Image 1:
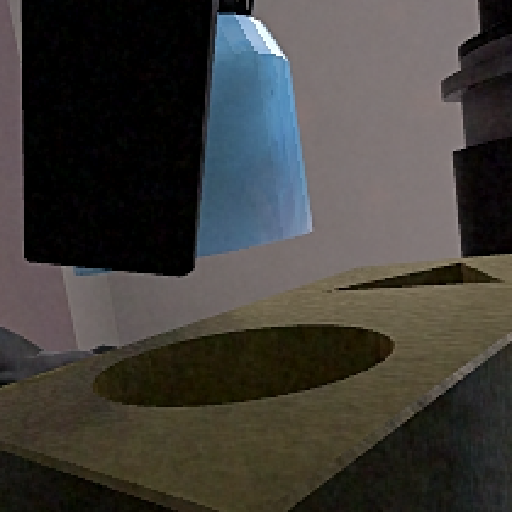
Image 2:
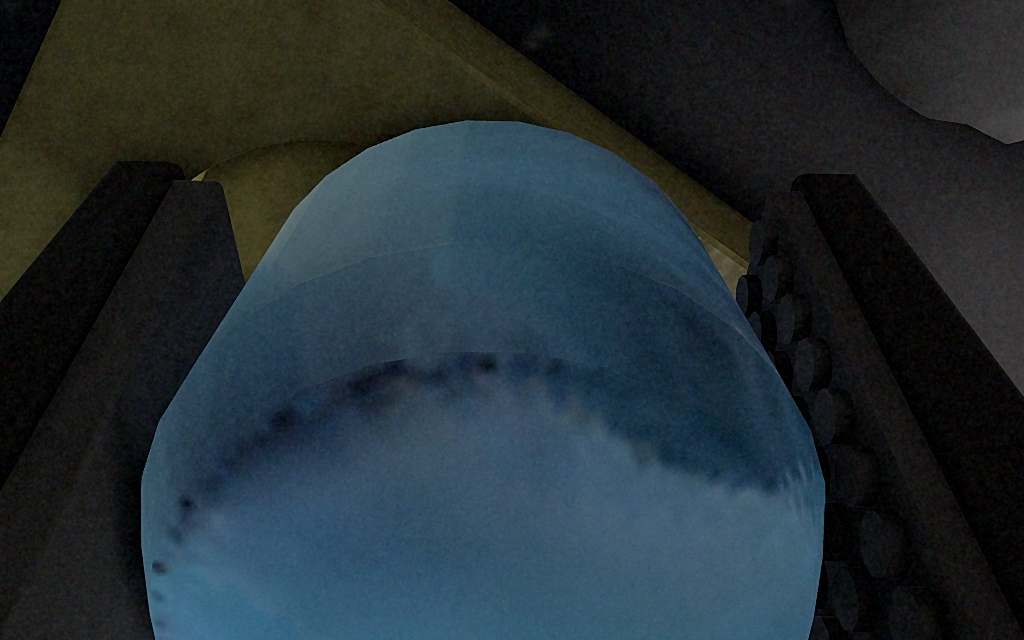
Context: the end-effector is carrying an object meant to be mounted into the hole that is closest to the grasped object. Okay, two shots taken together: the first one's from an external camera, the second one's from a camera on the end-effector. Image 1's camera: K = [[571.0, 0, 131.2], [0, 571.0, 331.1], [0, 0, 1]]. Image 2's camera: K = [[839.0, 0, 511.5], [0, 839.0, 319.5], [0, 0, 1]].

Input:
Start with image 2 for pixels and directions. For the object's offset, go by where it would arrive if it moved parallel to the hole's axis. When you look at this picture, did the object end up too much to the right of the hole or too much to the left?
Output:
right

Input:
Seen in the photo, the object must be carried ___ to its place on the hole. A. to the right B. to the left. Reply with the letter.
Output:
B

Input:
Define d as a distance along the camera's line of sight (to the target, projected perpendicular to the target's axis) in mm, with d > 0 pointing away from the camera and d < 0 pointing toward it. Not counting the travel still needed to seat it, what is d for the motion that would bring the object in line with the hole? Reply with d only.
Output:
9

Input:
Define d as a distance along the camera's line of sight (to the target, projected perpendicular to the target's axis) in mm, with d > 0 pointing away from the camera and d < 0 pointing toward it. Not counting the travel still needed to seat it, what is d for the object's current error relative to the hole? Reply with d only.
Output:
-9
